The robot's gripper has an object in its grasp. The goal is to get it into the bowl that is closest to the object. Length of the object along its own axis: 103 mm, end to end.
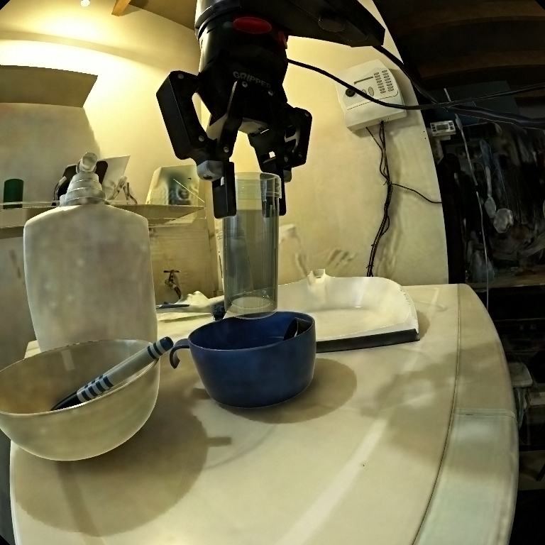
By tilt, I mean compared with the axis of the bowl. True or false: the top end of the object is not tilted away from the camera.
True
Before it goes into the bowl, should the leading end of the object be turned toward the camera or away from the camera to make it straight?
toward
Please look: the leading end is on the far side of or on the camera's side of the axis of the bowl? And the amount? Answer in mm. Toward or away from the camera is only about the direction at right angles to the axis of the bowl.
Can't tell exactly from this view: probably between 14.0 mm to the camera's side and 0.0 mm. I'd look again from closer, or from another side.
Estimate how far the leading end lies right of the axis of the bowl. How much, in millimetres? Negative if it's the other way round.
2.5
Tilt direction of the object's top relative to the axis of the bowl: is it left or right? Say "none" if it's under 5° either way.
Right
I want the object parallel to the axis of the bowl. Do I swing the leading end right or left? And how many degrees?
Right, 7°
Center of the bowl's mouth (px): [250, 326]
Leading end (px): [251, 309]
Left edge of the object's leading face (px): [224, 310]
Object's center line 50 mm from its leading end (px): [250, 247]
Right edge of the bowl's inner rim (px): [311, 317]
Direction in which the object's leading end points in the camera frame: [-0.01, 0.98, 0.22]
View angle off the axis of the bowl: 75°
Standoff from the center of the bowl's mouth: 15.9 mm
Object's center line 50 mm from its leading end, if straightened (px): [242, 247]
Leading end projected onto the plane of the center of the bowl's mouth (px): [253, 328]
